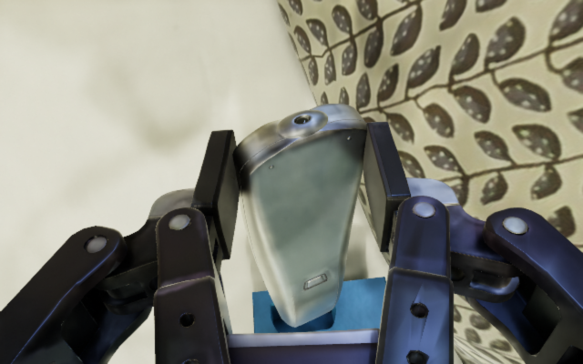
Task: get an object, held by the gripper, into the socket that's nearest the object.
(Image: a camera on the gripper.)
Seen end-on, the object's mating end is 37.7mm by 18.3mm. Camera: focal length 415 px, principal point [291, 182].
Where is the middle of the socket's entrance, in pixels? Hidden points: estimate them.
[303, 314]

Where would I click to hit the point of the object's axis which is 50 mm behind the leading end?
[307, 281]

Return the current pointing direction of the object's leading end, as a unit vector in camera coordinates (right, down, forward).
[0.04, 0.59, 0.81]

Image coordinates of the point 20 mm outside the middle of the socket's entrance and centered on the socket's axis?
[303, 300]

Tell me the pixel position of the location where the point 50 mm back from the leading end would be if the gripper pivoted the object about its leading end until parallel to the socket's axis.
[307, 273]

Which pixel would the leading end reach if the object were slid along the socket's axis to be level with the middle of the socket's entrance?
[308, 315]

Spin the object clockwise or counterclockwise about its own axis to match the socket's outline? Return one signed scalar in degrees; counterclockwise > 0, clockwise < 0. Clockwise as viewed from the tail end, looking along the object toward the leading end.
-17

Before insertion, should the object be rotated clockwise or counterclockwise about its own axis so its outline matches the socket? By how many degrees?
clockwise, 17°

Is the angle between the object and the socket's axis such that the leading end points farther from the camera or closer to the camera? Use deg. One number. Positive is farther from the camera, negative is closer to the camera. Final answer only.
6

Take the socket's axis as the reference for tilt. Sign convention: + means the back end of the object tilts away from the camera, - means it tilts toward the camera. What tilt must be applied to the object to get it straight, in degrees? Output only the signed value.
+6

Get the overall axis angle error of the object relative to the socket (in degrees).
6°
